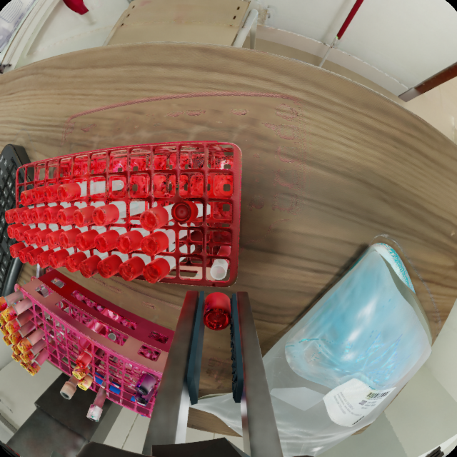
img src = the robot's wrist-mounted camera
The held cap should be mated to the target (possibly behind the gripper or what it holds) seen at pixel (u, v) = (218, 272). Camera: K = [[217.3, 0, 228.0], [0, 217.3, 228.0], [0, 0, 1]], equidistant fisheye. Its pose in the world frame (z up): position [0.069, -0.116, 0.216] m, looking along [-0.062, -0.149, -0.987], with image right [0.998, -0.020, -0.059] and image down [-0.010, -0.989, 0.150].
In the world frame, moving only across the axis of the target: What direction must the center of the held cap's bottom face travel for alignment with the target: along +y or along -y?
+y

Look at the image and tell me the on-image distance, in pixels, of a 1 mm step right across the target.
1.5

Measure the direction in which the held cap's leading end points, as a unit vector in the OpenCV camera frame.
[-0.02, -0.24, 0.97]

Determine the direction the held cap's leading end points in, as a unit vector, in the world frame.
[-0.08, 0.10, -0.99]

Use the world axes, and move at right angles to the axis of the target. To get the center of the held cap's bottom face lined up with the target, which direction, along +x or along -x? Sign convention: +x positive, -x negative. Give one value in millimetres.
-2.6

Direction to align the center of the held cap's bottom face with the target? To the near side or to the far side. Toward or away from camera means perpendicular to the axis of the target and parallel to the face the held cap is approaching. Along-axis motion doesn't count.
Near side

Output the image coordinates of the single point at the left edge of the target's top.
[210, 270]

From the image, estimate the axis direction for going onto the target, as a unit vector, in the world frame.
[0.00, 0.00, -1.00]

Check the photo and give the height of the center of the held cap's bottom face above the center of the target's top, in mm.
30.9 mm

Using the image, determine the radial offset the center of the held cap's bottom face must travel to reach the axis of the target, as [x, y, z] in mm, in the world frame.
[-2.6, 6.9, 0.0]

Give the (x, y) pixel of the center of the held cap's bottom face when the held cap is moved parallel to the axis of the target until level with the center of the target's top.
[222, 281]

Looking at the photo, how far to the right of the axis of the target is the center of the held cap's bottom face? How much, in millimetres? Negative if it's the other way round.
4.3

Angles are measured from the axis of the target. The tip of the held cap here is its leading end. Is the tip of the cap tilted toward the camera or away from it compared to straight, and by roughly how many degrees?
Toward the camera, 4°

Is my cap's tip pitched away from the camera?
No.

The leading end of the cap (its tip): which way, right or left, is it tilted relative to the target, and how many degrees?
Left, 6°

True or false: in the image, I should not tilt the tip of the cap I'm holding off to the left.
True

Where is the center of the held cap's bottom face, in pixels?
[217, 302]

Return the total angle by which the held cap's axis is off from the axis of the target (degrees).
7 degrees
